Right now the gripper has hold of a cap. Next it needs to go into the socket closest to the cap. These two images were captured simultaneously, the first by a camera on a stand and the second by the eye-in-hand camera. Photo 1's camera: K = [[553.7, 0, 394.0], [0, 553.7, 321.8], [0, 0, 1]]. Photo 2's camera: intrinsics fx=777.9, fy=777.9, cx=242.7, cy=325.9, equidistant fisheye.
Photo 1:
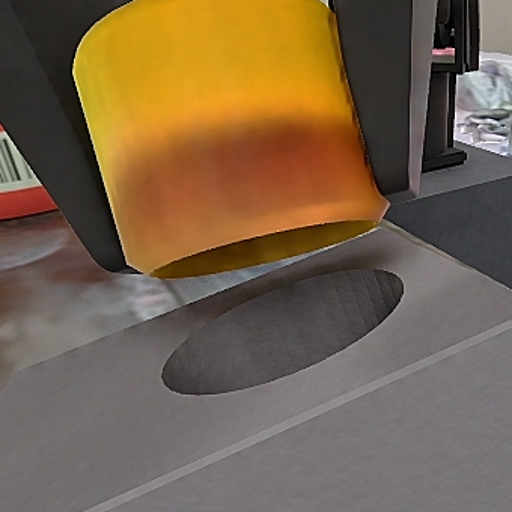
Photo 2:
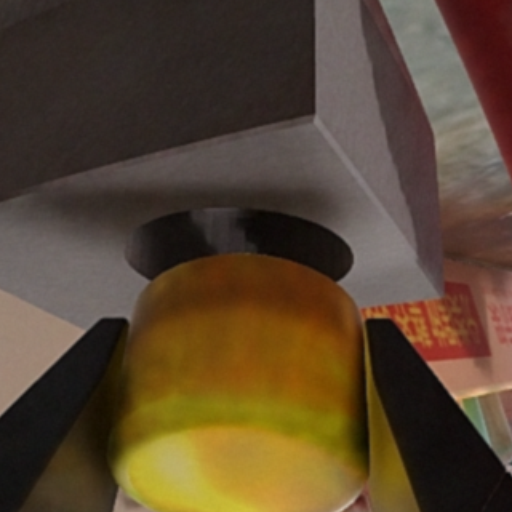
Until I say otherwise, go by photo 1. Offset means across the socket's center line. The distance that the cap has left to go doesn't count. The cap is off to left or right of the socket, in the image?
Right

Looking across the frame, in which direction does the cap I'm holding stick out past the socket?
To the right.

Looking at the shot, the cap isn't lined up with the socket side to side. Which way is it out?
Right

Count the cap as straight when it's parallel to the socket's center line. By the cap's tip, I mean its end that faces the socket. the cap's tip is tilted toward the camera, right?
yes

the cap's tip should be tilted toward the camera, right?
no

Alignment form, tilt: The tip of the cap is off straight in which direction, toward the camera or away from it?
The tip is off straight by 18.5° toward the camera.

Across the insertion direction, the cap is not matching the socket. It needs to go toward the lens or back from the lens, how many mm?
Back from the lens, 1 mm.

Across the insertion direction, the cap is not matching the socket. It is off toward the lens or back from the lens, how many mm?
Toward the lens, 1 mm.

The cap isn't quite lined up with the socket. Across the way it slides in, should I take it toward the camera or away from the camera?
away

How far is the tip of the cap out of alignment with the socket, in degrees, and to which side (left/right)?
7.7 degrees, left

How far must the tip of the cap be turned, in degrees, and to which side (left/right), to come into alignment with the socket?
7.7 degrees, right

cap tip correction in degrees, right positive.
7.7
